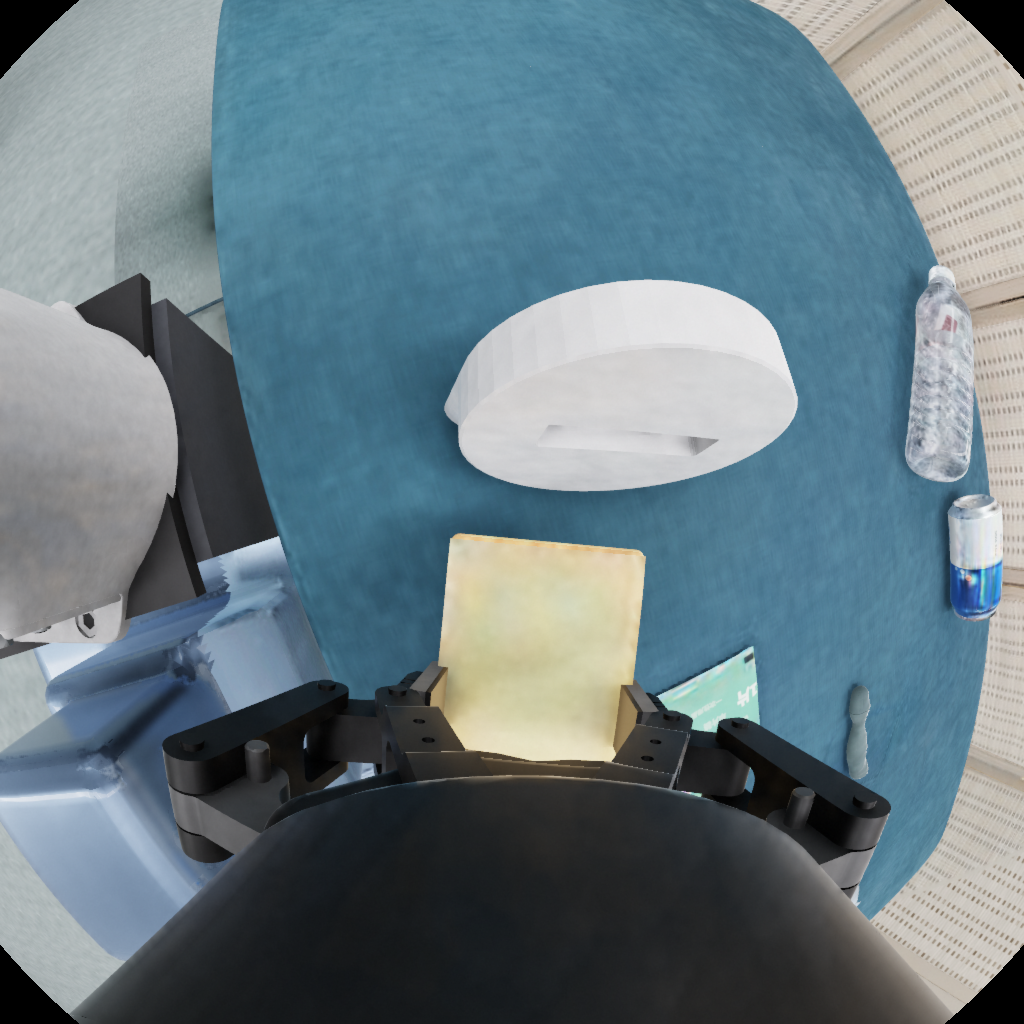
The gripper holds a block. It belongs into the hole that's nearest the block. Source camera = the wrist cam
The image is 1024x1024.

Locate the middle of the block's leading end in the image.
(548, 541)
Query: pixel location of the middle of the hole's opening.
(631, 442)
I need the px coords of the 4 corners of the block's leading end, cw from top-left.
(453, 529), (644, 548), (634, 550), (461, 533)
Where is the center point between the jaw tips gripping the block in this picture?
(531, 700)
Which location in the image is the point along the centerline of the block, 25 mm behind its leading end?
(541, 610)
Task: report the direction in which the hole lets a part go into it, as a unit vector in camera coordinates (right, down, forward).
[-0.05, -0.97, 0.25]
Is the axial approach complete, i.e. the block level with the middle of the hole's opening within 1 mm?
No
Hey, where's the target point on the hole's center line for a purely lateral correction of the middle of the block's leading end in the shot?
(642, 530)
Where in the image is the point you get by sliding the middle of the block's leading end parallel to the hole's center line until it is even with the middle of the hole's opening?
(542, 455)
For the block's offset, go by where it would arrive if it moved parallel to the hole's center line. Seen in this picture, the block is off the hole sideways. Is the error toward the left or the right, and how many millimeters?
Toward the left, 33 mm
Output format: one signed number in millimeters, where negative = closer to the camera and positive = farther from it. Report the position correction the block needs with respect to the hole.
-4
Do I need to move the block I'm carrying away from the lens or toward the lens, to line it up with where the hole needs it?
I need to move it toward the lens.
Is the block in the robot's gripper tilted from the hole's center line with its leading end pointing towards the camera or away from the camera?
Towards
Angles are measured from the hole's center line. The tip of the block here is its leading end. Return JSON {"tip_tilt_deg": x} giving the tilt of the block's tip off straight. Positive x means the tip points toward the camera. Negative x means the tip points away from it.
{"tip_tilt_deg": 6}
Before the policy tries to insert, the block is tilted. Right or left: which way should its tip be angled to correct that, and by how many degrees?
Left, 10 degrees
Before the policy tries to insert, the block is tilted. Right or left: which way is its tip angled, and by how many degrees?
Right, 10 degrees
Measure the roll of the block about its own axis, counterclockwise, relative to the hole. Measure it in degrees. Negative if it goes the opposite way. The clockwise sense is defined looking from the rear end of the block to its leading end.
16
